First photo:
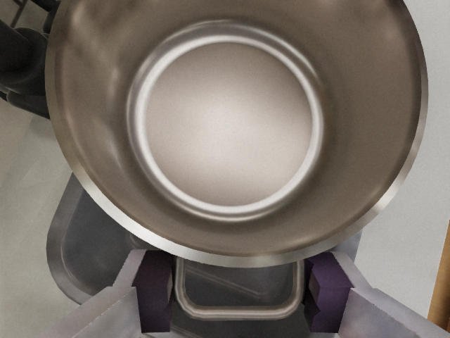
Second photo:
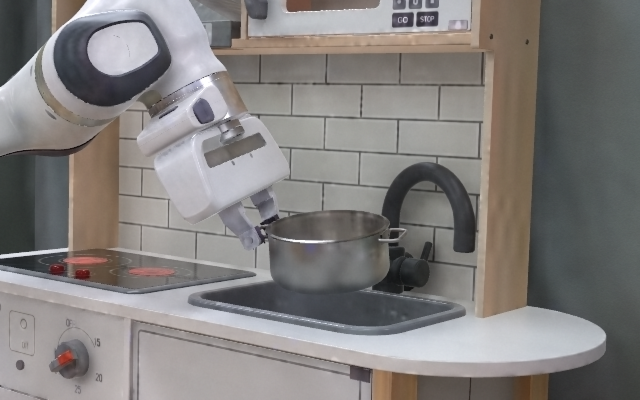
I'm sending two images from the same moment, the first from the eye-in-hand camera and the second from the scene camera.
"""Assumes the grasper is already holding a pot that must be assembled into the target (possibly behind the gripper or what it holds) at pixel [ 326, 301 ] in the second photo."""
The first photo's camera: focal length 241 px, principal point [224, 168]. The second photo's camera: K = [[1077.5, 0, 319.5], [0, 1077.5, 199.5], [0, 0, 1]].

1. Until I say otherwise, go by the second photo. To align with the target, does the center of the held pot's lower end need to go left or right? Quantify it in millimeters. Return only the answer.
left, 3.8 mm
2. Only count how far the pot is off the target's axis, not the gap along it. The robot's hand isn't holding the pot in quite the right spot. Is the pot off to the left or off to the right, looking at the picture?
It's off to the right.
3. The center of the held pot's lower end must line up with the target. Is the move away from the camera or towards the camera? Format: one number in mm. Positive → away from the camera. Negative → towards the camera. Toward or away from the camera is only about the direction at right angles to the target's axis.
6.6
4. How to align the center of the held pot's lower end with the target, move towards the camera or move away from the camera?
away
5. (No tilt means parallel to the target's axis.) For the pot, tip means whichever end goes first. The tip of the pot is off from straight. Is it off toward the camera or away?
away
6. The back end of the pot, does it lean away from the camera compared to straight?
No
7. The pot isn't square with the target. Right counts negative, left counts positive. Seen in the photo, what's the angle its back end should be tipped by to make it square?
-5°
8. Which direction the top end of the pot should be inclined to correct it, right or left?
It should be inclined to the right.
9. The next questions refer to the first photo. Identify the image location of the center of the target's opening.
[225, 143]
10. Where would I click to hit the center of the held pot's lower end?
[230, 121]
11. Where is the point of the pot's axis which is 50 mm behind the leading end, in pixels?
[245, 75]
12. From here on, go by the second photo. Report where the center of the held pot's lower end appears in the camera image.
[330, 279]
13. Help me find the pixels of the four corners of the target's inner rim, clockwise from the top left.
[187, 296], [289, 279], [465, 305], [373, 329]
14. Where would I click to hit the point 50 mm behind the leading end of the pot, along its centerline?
[327, 230]
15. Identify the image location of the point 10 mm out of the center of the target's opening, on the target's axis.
[326, 291]
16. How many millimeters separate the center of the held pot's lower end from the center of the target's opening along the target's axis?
22.9 mm
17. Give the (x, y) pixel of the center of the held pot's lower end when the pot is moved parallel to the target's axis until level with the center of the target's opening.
[329, 302]
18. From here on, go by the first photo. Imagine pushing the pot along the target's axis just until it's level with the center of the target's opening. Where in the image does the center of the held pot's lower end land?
[233, 134]
